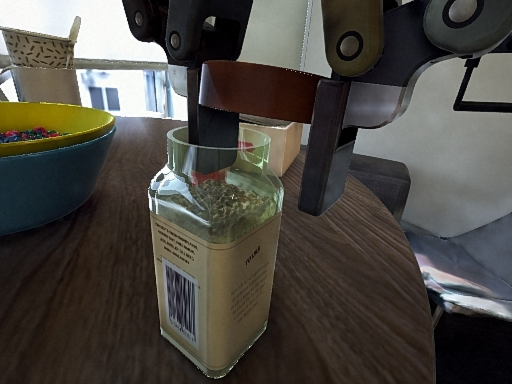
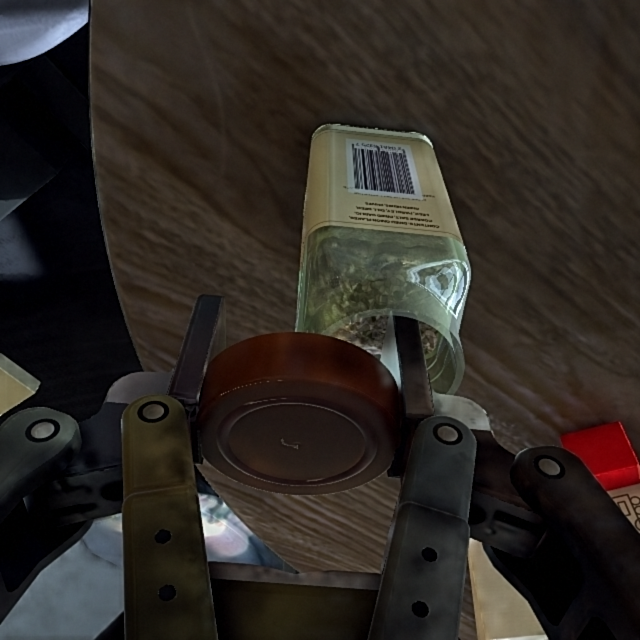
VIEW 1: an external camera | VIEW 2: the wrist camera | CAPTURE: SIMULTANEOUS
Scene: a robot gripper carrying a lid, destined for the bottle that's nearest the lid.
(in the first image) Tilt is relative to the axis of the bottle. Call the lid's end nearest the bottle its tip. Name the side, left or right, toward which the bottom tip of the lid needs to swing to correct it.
right
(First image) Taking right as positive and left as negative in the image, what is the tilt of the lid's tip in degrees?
-4.7°
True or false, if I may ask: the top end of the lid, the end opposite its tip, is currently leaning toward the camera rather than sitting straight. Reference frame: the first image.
False
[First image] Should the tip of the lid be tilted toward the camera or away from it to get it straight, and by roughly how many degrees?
Away from the camera, 6.1°
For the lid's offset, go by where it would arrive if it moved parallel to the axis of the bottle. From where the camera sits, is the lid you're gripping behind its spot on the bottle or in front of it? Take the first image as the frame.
In front
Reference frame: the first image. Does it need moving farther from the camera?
Yes.
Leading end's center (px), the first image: [267, 114]
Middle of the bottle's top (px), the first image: [220, 135]
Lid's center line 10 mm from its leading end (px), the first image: [272, 82]
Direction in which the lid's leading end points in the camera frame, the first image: [-0.15, 0.94, 0.30]
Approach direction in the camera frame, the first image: [-0.08, 0.91, 0.41]
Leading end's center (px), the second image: [299, 399]
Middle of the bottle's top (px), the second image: [383, 372]
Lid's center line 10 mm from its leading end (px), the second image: [297, 436]
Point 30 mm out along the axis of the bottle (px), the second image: [393, 473]
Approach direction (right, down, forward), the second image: [0.01, -0.62, 0.79]
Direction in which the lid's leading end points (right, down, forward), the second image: [0.03, -0.72, 0.70]
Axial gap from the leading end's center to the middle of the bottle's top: 10.5 mm
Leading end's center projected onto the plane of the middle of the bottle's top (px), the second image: [301, 367]
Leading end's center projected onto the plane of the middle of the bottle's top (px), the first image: [264, 146]
